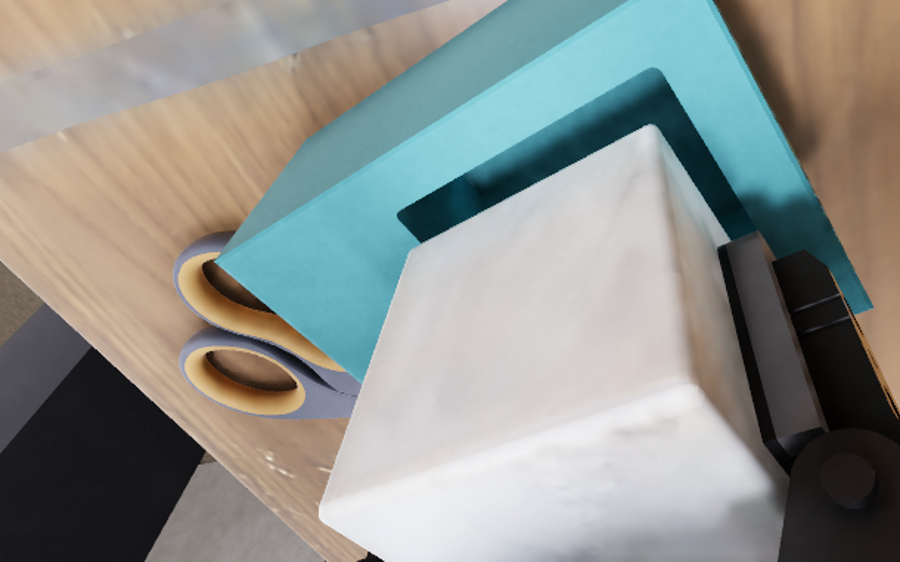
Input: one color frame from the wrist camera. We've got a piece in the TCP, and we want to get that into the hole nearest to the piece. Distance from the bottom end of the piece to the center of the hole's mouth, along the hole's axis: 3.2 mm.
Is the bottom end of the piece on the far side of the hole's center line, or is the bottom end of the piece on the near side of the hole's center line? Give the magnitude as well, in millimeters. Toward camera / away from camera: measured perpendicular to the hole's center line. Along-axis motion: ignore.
Far side, 5 mm

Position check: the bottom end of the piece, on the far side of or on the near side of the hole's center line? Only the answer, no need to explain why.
Far side

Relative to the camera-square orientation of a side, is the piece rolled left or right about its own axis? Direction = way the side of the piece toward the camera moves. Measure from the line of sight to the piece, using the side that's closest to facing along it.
Left

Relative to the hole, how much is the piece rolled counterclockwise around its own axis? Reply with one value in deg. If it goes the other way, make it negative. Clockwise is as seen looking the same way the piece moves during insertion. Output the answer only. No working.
0

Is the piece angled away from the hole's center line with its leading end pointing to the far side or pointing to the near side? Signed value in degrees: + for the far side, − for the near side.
-1

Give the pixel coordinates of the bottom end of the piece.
(597, 283)

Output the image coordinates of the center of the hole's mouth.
(595, 253)

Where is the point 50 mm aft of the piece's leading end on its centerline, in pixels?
(599, 542)

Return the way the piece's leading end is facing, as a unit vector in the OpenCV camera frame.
[0.08, -0.60, 0.79]

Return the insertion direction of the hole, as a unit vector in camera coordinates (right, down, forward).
[0.09, -0.58, 0.81]

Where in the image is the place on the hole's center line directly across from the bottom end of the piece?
(596, 263)

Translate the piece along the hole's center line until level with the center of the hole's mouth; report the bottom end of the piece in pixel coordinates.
(596, 272)
